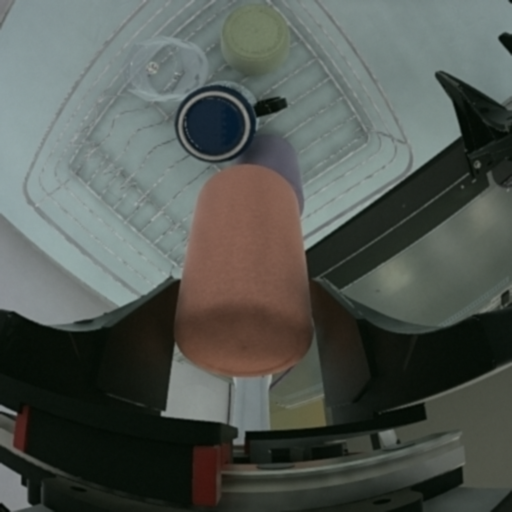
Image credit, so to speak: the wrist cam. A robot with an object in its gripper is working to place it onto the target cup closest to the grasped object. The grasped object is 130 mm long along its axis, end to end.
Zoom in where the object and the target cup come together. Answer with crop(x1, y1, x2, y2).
crop(70, 130, 380, 440)
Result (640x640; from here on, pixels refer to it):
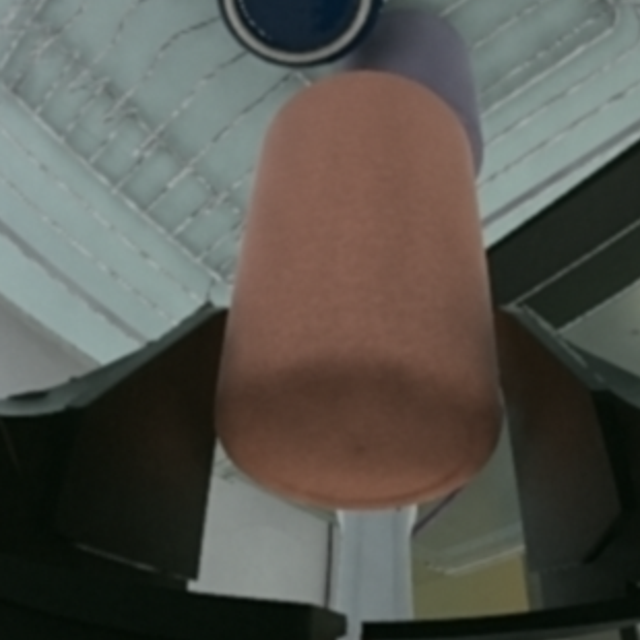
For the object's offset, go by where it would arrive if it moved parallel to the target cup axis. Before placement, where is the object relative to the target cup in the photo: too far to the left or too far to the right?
It's too far to the left.
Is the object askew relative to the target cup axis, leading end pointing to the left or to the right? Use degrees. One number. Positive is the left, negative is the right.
1
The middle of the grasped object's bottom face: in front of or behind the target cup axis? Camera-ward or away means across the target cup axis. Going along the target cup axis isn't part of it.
in front
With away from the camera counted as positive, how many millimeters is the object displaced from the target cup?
-6.1 mm
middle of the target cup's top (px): (417, 161)
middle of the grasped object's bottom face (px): (365, 172)
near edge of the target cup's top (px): (416, 98)
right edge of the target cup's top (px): (483, 159)
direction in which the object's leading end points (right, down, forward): [-0.01, -0.60, 0.80]
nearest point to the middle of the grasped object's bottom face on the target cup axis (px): (419, 184)
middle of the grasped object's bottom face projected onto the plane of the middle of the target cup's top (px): (367, 150)
